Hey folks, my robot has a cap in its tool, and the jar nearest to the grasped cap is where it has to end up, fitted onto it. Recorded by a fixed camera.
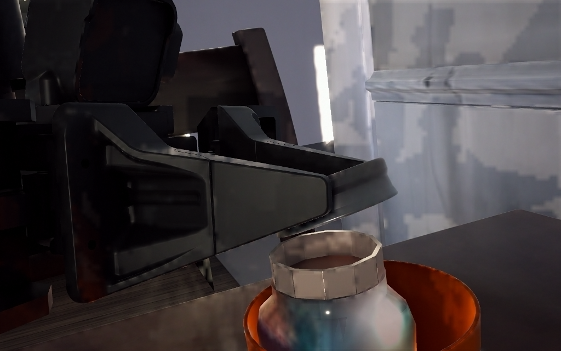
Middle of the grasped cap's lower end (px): (337, 215)
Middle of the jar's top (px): (324, 248)
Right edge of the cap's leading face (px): (398, 193)
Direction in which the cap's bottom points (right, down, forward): [0.35, 0.93, -0.05]
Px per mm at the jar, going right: 3.1
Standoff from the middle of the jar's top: 8.1 mm
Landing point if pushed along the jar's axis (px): (340, 238)

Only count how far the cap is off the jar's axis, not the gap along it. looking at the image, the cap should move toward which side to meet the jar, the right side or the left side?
the left side

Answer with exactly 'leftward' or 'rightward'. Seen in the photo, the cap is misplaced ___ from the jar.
rightward

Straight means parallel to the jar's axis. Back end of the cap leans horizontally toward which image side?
Left

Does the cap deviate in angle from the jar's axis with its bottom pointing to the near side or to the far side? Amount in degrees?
Near side, 14.0 degrees

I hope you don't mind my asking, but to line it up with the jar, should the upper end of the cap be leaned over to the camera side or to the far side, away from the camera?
Camera side

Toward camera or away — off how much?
7.9 mm away from the camera.

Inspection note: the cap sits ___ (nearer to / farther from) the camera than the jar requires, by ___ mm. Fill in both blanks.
Farther from, 7.9 mm
